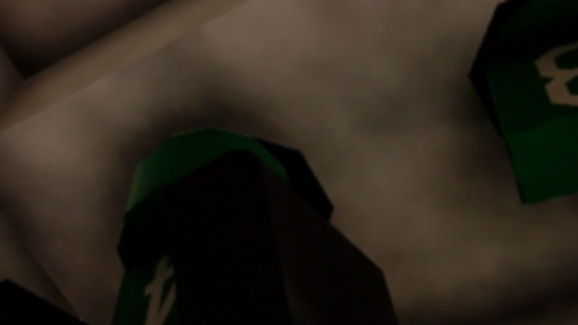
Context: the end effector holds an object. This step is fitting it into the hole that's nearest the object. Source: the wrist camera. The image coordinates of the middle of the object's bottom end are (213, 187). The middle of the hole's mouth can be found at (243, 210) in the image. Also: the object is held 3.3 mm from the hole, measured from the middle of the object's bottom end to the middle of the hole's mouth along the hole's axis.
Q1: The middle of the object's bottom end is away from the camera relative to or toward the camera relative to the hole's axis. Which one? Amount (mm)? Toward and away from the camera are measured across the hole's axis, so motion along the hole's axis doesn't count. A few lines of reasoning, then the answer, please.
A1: Leading end at (213, 187), hole at (243, 210)
Gap along the axis ≈ 3.3 mm
Pushed straight in, it lands at (218, 172)
Its miss has a component of 29.9 px toward the camera
Scale that way ≈ 8.09 px/mm
Offset = 29.9 / 8.09 = 3.7 mm
Answer: toward, 3.7 mm

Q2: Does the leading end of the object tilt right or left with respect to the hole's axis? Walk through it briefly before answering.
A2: Leading end at (213, 187)
10 mm back along its center line: (205, 247)
If it were straight, that would be at (195, 241)
The difference has a component of 11.4 px right
At about 10.85 px/mm, that's 11.4 / 10.85 = 1.1 mm
Its tail end leans asin(1.1 / 10) = 6° that way, so its leading end points left
Answer: left
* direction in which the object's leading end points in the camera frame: [0.06, -0.50, 0.87]
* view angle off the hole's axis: 32°
